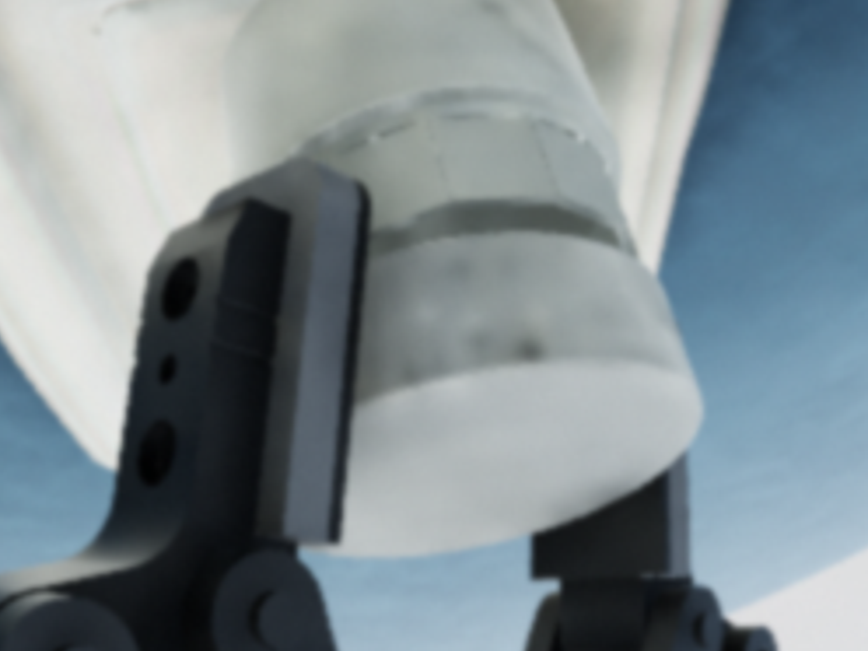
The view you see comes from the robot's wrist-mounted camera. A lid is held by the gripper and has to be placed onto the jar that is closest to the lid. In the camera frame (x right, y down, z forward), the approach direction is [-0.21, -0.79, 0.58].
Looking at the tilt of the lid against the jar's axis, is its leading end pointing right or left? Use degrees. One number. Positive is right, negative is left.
2
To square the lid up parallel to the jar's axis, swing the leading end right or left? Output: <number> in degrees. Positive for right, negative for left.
-2
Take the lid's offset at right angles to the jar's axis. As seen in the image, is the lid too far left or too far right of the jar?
Too far left
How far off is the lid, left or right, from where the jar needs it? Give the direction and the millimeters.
2.5 mm left
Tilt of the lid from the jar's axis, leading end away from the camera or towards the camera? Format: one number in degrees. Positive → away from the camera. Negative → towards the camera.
-1
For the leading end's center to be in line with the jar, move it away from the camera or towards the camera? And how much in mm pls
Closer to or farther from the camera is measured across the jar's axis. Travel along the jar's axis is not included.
towards, 0.4 mm
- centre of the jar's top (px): (461, 317)
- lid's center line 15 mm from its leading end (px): (476, 472)
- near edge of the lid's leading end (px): (416, 241)
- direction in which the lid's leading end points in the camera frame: [-0.18, -0.80, 0.57]
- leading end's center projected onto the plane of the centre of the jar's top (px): (441, 324)
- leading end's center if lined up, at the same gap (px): (471, 352)
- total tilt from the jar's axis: 2°
